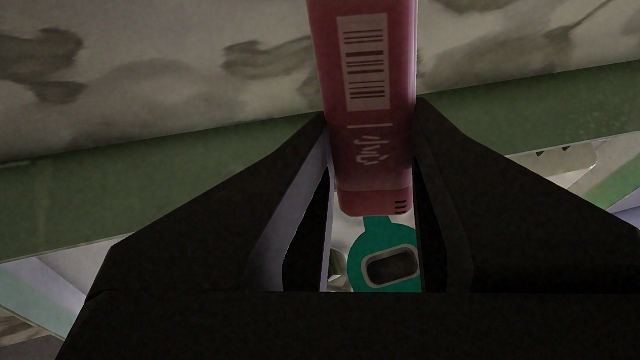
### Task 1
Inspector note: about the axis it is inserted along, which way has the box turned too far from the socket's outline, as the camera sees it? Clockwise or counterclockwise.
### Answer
clockwise
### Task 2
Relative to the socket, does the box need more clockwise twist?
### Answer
No.
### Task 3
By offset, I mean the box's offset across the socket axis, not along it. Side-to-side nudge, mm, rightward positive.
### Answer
3.2 mm
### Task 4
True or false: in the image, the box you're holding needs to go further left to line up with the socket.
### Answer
False
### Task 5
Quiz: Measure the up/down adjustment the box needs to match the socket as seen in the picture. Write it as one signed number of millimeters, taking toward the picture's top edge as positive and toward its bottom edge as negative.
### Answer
+6.0 mm
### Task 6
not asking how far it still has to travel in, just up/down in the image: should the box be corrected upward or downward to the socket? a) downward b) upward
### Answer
b
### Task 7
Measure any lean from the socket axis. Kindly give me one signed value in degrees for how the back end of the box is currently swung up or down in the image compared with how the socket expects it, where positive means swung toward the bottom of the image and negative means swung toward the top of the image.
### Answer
-16°
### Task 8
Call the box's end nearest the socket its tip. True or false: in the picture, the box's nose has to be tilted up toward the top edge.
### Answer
True
